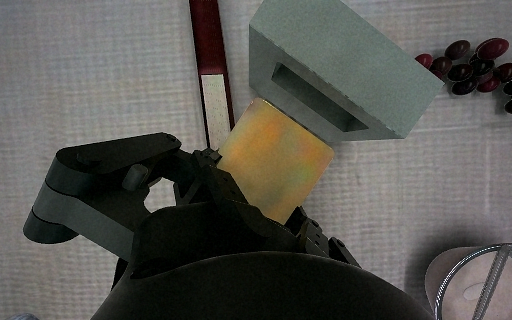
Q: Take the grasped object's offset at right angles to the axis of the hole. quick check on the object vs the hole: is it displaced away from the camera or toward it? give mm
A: away from the camera, 4.9 mm

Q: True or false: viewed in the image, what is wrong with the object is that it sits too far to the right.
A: False
